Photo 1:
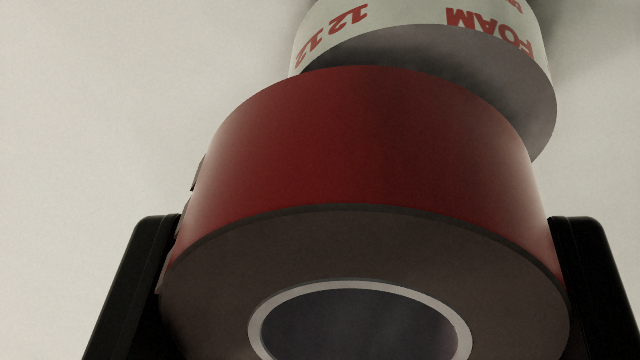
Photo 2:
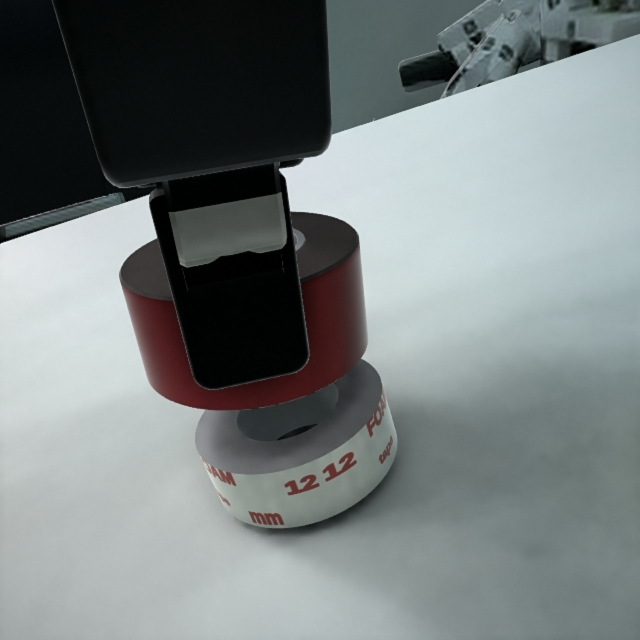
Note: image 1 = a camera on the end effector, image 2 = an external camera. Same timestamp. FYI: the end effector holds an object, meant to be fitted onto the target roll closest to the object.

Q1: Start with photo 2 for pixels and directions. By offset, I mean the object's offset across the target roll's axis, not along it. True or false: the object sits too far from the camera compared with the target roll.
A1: True
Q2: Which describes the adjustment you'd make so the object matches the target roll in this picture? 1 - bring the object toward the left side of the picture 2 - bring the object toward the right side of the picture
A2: 2
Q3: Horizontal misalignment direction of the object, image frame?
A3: left
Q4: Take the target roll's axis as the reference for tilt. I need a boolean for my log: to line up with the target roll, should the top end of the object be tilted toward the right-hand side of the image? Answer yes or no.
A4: no
